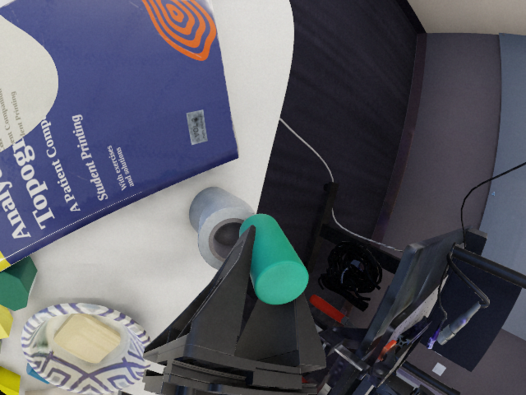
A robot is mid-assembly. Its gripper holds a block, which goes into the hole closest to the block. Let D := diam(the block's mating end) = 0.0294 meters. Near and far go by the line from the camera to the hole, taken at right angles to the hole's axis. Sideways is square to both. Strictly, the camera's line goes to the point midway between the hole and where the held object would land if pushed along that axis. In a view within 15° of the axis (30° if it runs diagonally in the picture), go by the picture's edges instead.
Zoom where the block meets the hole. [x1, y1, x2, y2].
[160, 150, 330, 320]
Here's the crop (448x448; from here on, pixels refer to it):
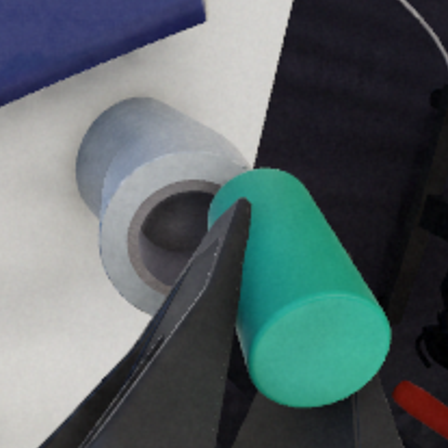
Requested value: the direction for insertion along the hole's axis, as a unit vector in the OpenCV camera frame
[-0.22, -0.19, 0.96]
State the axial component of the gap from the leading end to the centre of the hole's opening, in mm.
11 mm
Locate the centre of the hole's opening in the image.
[191, 241]
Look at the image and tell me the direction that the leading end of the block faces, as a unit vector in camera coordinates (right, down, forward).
[-0.22, -0.32, 0.92]
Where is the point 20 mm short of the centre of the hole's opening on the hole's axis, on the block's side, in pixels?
[200, 269]
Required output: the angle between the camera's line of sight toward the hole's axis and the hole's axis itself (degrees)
22 deg
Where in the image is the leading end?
[260, 216]
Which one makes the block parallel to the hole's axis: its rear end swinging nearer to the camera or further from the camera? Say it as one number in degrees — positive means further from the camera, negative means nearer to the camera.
-7
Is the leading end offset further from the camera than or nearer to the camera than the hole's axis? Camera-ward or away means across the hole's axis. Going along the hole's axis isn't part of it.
Nearer
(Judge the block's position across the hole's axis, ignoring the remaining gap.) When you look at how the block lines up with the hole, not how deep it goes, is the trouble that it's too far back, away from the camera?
No
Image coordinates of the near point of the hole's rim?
[169, 195]
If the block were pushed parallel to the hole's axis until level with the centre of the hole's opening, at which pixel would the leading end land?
[252, 203]
